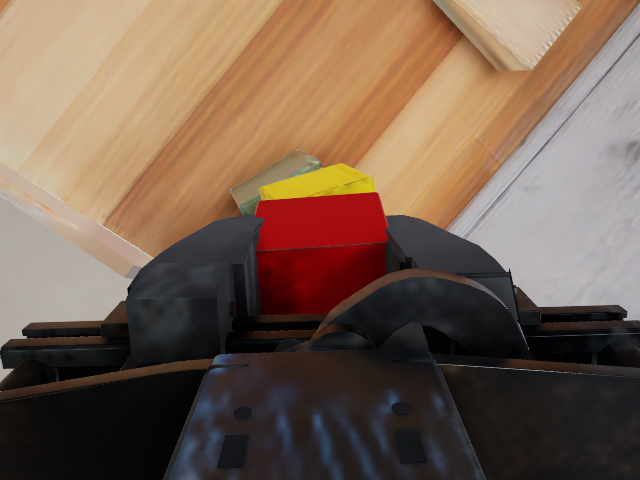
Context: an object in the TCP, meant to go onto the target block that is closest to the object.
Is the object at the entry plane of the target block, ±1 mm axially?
no

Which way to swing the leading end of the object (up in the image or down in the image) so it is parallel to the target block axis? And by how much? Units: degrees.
down, 9°
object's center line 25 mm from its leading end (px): [323, 298]
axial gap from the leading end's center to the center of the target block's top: 13.3 mm
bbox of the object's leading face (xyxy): [257, 191, 382, 298]

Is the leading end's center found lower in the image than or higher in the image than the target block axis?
higher

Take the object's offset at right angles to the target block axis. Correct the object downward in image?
Yes

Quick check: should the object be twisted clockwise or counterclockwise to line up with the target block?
counterclockwise
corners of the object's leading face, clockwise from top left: [257, 200], [378, 191], [382, 291], [270, 298]

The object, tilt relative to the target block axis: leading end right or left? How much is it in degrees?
right, 15°

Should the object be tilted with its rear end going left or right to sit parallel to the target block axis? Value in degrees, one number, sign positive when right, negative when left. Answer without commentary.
15

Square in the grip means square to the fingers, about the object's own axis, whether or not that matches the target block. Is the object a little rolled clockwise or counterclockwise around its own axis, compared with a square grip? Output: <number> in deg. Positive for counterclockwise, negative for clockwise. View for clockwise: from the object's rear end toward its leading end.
3
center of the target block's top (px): [338, 239]
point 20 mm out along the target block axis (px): [362, 261]
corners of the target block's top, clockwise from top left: [275, 206], [375, 175], [394, 270], [301, 301]
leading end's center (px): [322, 247]
